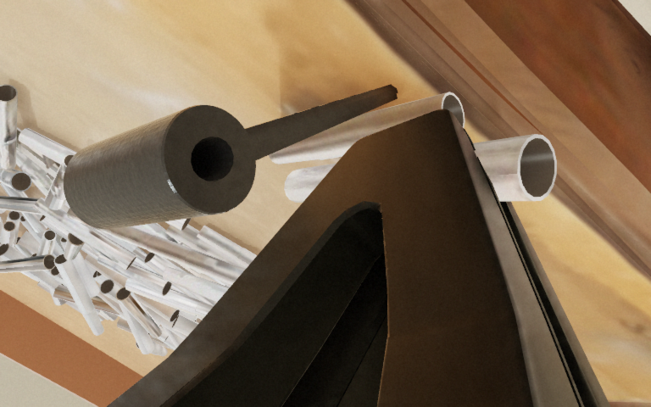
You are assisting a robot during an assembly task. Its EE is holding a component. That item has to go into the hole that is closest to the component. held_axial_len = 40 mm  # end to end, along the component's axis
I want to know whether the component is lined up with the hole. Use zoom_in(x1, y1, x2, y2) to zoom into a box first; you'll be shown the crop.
zoom_in(170, 80, 380, 290)
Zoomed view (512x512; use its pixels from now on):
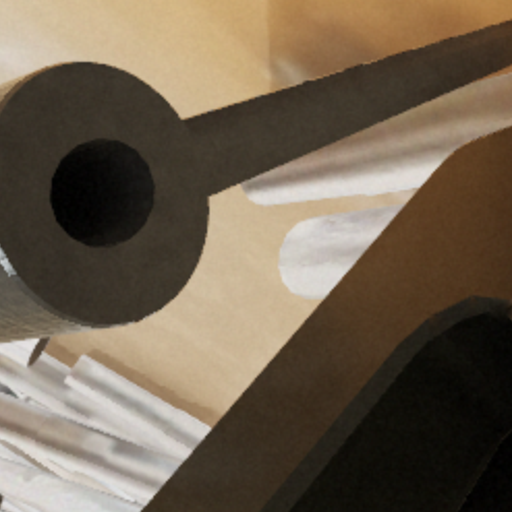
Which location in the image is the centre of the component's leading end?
x=315, y=257
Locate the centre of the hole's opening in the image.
x=104, y=192
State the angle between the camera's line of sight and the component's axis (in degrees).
39°
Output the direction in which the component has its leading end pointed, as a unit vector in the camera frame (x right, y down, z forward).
[-0.66, 0.03, 0.75]
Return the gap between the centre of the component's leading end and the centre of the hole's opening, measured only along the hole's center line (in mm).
12.8 mm
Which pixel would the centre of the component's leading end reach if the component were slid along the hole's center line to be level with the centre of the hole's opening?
x=190, y=279
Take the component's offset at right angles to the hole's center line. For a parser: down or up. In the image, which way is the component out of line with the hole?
down
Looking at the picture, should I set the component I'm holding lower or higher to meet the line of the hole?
higher
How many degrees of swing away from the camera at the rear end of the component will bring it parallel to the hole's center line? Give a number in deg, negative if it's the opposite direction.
+4
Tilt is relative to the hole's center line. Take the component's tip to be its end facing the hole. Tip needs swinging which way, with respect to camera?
Toward the camera.
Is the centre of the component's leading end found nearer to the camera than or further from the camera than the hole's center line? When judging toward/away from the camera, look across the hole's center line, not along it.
further
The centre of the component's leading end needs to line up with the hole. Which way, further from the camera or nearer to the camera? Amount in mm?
nearer, 5.5 mm
